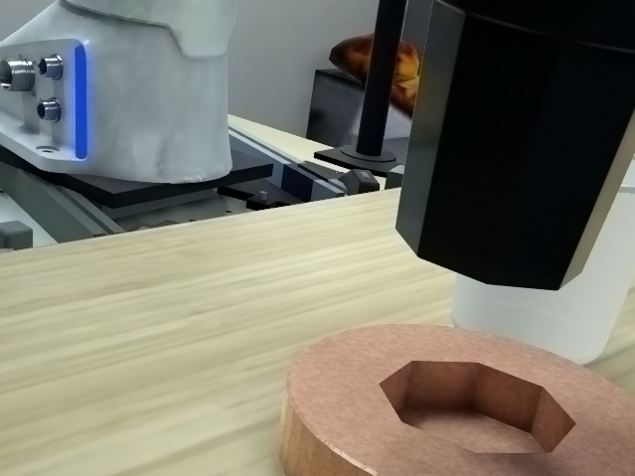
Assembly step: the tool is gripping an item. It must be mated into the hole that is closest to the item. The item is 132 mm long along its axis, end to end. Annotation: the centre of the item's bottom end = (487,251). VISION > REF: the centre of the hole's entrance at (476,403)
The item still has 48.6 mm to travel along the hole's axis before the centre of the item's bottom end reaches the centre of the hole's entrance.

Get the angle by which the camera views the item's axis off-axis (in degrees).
72 degrees
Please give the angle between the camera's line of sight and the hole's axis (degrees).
64 degrees
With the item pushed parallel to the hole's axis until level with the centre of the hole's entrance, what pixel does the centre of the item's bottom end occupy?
(451,401)
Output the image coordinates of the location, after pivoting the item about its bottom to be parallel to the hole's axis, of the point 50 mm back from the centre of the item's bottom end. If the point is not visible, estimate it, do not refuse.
(530,70)
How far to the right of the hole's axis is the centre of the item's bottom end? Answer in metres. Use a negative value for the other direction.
-0.007
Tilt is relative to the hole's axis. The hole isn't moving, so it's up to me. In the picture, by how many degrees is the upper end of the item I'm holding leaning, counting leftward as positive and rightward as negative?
-3°
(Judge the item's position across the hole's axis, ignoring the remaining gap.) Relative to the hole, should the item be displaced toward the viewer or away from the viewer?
Away from the viewer
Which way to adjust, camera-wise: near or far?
Far.
